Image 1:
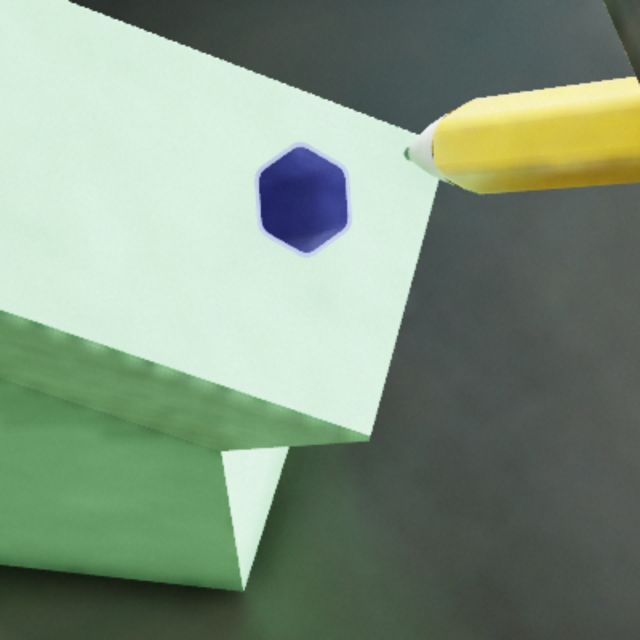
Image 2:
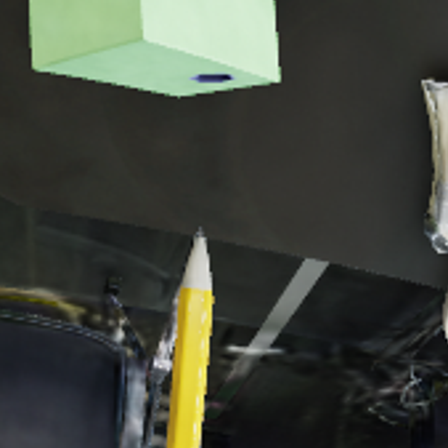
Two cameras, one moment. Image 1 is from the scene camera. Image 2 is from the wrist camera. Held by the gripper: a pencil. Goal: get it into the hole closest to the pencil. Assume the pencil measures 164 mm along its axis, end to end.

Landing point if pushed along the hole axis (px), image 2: (193, 74)
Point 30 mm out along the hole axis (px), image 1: (449, 167)
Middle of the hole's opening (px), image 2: (212, 78)
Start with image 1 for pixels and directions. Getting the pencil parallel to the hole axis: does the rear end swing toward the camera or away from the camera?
Away
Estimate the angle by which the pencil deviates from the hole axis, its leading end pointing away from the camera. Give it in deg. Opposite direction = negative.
5
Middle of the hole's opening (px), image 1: (303, 199)
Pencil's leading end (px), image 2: (200, 226)
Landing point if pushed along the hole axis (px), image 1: (247, 191)
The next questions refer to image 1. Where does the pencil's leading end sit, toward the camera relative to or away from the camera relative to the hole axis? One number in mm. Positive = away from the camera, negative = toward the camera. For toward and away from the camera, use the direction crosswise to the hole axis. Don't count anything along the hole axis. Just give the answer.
-5
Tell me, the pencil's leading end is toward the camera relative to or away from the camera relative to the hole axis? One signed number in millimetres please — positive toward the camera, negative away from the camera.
5
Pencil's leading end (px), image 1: (406, 154)
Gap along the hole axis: 33 mm
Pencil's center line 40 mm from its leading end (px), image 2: (186, 405)
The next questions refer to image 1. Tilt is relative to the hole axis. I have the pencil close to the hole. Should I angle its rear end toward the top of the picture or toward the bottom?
Top
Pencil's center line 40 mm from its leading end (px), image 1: (610, 133)
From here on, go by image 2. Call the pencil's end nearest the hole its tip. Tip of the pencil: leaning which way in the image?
Right
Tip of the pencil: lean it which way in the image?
Left
